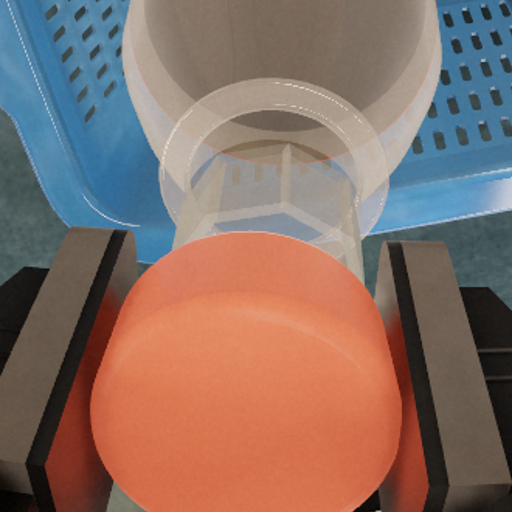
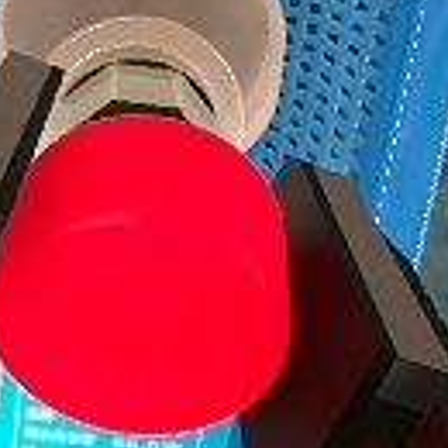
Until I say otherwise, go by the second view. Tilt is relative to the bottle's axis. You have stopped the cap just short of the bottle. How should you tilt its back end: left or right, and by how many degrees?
Right, 6°
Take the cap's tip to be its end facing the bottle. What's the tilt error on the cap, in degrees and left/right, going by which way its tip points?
6° right
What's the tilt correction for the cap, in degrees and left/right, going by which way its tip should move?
6° left
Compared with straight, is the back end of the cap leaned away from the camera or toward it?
Away from the camera
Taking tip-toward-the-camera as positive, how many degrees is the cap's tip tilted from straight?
13 degrees
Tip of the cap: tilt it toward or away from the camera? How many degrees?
Away, 13°
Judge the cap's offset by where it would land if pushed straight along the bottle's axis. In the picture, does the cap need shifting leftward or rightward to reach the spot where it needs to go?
It needs shifting leftward.
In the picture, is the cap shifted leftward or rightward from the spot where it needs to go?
It's shifted rightward.
